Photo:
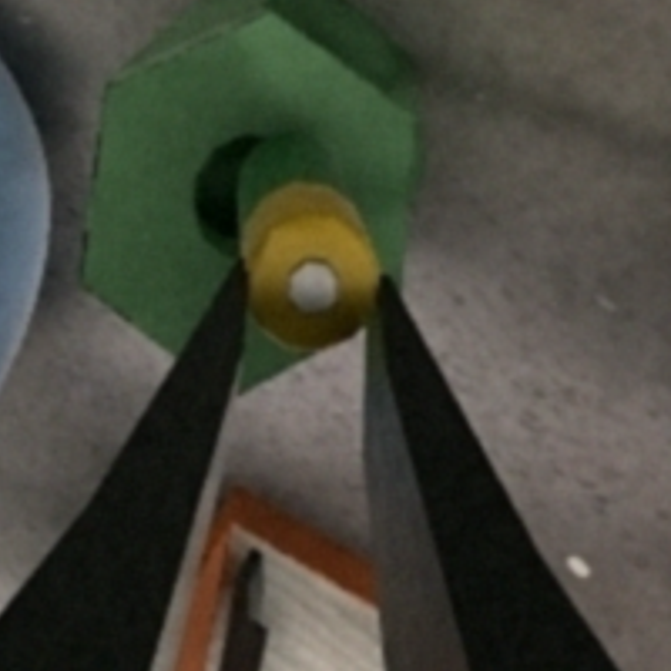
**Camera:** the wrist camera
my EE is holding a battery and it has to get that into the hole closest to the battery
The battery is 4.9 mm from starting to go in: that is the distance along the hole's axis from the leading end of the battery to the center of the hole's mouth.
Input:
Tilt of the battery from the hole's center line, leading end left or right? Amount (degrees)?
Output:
Right, 3°
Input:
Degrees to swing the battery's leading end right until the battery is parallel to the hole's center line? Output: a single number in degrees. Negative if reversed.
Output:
-3
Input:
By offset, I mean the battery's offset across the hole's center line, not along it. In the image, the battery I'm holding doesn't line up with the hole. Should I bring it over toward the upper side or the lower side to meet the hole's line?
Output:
lower
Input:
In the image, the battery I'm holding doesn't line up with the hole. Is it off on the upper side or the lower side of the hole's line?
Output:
upper
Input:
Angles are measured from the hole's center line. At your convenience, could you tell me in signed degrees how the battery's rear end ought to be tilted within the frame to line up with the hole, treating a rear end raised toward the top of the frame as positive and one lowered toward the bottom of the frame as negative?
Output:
+6°
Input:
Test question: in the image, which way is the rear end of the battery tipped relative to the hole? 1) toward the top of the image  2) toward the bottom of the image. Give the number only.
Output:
2
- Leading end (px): [289, 184]
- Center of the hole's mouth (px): [252, 197]
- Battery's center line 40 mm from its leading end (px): [309, 270]
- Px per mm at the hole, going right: 6.1
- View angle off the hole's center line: 11°
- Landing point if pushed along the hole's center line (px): [285, 179]
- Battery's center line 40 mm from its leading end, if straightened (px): [327, 236]
